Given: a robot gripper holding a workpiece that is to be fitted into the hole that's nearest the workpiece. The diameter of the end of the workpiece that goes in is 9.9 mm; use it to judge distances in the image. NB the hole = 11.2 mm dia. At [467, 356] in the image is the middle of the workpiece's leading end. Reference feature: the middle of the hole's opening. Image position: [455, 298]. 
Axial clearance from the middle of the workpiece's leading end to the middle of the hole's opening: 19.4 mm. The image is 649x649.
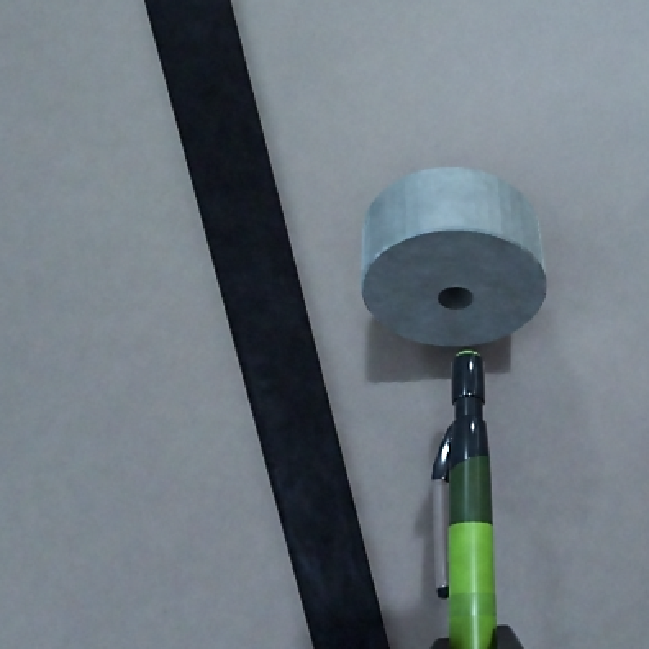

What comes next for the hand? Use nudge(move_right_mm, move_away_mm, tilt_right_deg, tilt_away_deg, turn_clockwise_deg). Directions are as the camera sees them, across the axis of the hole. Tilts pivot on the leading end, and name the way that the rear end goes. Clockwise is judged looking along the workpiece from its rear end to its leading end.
nudge(-2.7, -2.1, 2, 4, 0)
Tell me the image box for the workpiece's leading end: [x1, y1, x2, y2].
[454, 348, 481, 364]
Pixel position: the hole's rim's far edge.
[456, 309]
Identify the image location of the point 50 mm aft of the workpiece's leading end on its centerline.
[470, 519]
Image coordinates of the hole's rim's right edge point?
[473, 298]
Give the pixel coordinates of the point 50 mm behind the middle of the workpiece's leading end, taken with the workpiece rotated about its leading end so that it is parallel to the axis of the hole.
[477, 522]
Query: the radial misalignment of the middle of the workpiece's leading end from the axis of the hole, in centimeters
0.34 cm
